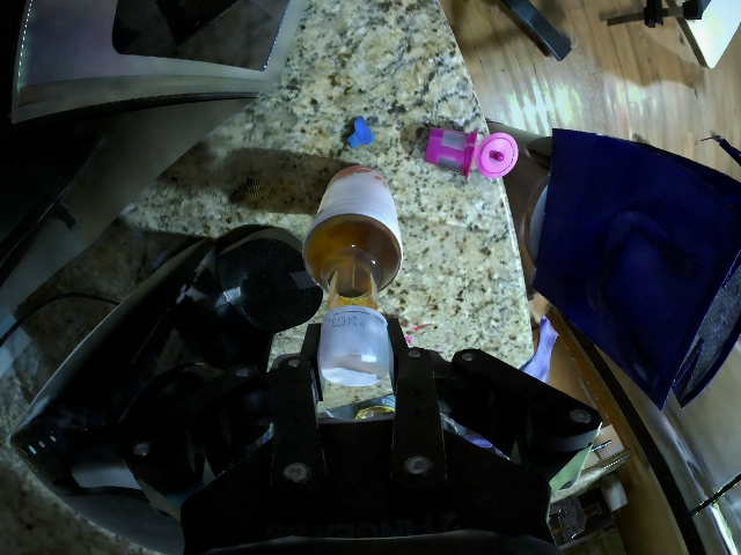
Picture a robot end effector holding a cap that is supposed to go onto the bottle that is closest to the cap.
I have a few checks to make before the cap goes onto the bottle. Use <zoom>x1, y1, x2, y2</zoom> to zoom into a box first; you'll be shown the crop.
<zoom>310, 250, 450, 390</zoom>
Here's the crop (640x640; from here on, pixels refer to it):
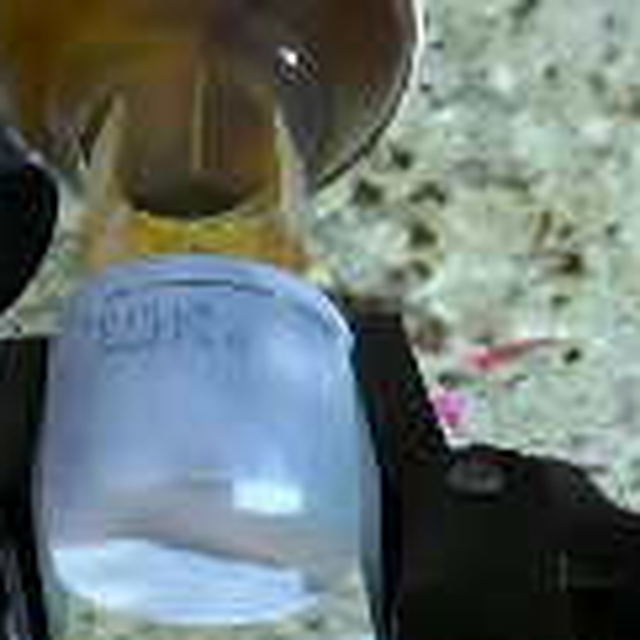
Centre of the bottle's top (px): [191, 266]
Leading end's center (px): [201, 347]
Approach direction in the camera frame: [-0.01, -0.51, 0.86]
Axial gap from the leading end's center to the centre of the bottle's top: 16 mm
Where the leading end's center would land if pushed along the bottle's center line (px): [205, 256]
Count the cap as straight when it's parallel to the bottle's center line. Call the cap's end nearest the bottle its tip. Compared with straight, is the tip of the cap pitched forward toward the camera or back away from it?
The tip is pitched forward toward the camera.
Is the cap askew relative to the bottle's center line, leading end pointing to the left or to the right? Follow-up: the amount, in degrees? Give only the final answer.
Left, 0.9°
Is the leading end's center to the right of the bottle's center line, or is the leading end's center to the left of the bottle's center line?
Right
